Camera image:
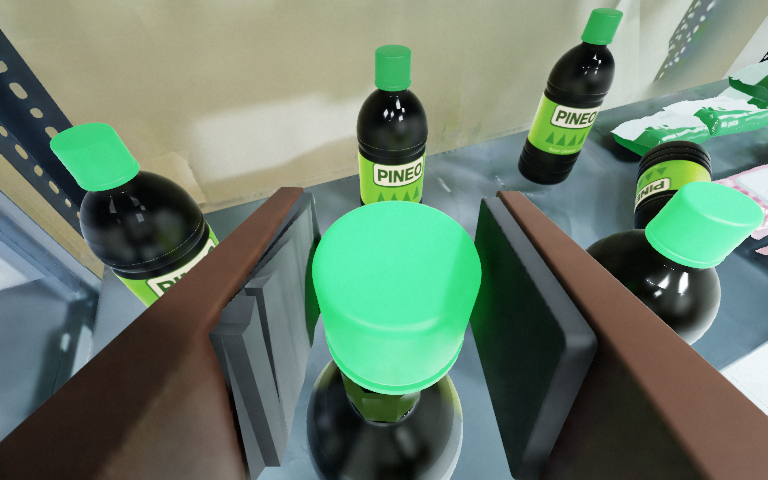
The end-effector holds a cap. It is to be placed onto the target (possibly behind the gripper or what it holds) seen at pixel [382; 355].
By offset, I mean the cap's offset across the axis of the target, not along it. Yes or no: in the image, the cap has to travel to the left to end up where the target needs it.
Yes

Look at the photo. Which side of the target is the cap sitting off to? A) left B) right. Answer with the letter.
B

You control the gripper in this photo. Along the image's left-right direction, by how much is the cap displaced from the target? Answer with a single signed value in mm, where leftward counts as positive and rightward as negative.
-3 mm

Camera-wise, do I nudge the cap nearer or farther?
farther

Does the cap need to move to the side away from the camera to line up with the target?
Yes

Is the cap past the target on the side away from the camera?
No

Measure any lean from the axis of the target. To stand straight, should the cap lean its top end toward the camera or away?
away
